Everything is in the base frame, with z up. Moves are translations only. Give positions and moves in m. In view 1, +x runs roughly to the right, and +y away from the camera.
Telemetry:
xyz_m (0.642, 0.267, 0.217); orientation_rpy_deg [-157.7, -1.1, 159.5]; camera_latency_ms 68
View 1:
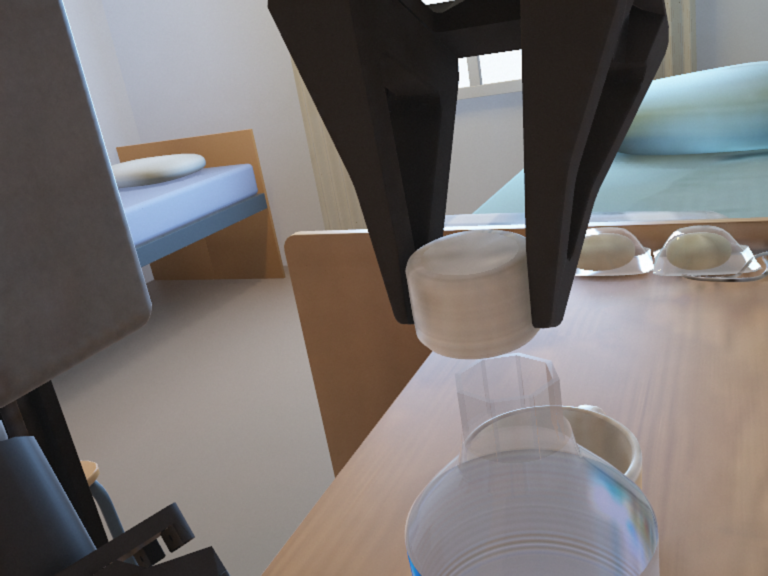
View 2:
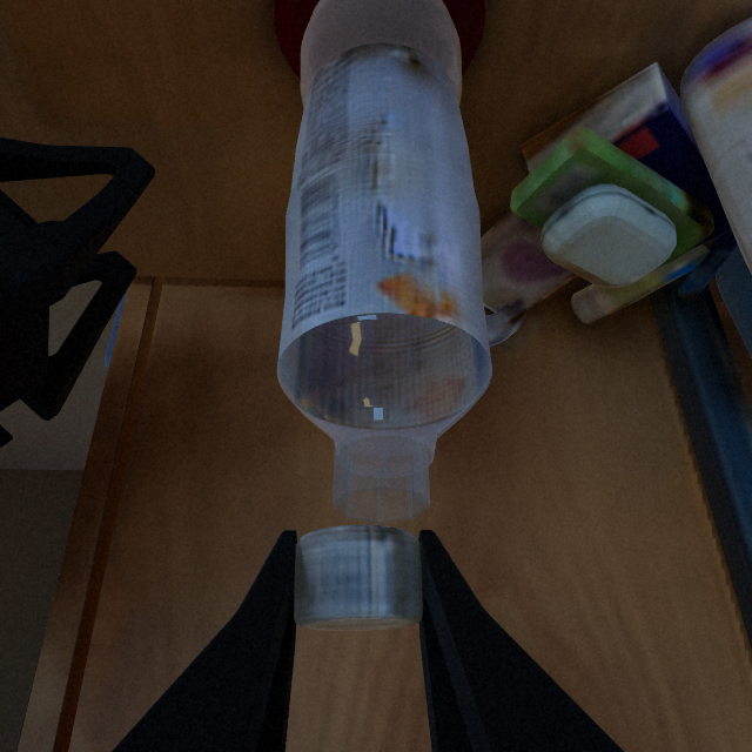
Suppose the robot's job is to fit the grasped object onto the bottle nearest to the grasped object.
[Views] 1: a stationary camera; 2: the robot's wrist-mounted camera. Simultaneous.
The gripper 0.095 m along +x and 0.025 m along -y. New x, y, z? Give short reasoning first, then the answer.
Now at (0.642, 0.267, 0.217)
Move by (0.095, -0.025, 0.000)
x: 0.642 + 0.095 = 0.737
y: 0.267 - 0.025 = 0.242
z: 0.217 + 0.000 = 0.217
Answer: (0.737, 0.242, 0.217)
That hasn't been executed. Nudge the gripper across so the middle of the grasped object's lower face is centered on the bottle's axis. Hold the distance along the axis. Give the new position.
(0.646, 0.261, 0.217)
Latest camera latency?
68 ms
